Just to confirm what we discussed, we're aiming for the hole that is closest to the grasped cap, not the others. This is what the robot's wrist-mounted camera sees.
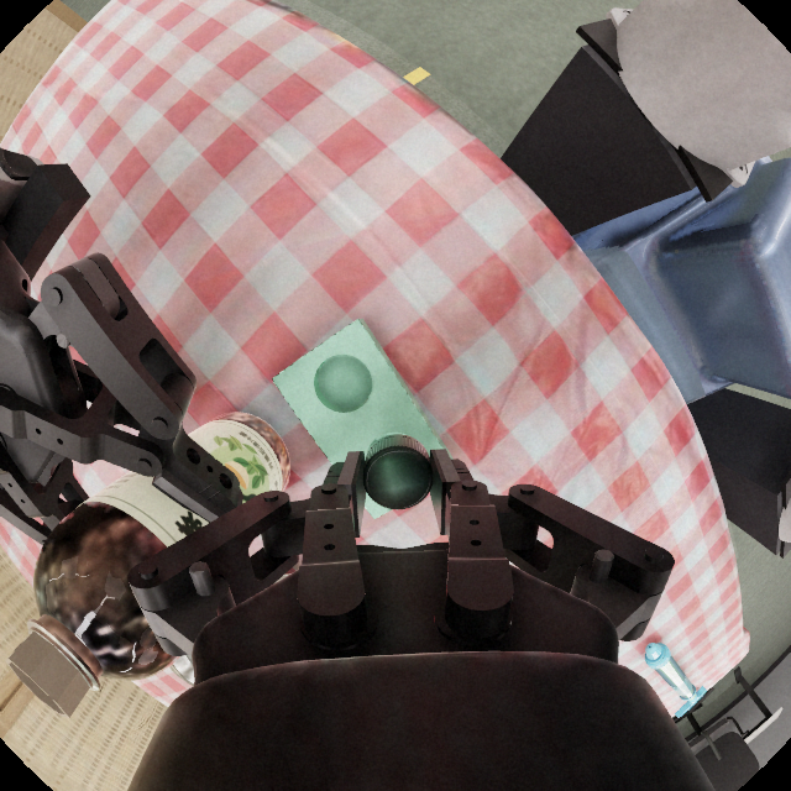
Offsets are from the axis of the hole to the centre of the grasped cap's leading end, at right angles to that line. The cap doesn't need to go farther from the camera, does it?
Yes, it does.
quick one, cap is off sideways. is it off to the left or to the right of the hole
to the right
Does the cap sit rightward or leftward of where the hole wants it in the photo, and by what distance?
Rightward, 1.5 mm
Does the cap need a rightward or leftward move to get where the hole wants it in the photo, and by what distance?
Leftward, 1.5 mm
